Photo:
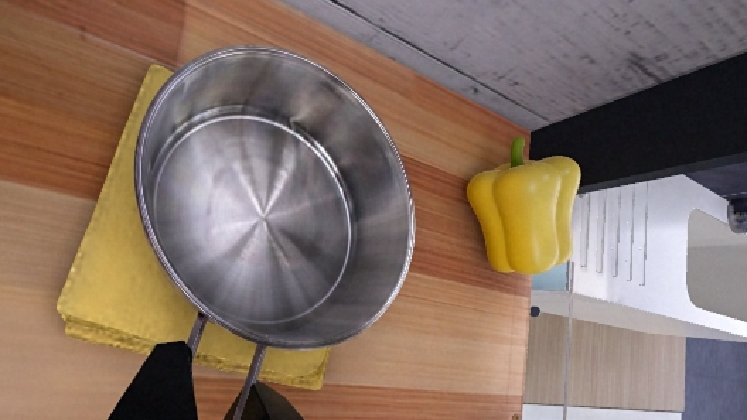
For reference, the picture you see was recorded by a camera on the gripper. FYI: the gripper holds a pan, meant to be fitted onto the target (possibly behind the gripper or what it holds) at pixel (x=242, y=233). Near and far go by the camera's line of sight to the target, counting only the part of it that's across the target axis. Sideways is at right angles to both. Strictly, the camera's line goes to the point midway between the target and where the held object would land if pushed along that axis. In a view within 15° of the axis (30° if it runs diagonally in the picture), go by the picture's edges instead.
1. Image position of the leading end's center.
[263, 217]

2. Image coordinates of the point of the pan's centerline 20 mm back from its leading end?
[286, 201]

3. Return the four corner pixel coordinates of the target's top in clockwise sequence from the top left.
[151, 56], [373, 174], [320, 384], [48, 319]

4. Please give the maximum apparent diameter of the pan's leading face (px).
232

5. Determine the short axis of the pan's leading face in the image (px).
200

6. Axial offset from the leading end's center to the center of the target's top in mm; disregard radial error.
9 mm

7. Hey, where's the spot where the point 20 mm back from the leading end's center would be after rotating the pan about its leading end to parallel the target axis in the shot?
[284, 207]

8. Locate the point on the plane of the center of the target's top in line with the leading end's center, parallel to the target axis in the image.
[255, 220]

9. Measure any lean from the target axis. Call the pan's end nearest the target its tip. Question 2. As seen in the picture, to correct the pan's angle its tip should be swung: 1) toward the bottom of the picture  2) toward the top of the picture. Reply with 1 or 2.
2

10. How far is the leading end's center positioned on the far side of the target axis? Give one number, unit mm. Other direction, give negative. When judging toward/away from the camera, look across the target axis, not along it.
7

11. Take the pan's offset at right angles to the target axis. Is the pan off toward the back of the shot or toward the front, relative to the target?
Toward the back

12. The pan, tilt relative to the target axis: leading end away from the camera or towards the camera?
Towards

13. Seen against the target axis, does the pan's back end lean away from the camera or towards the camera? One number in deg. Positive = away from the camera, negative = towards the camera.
6
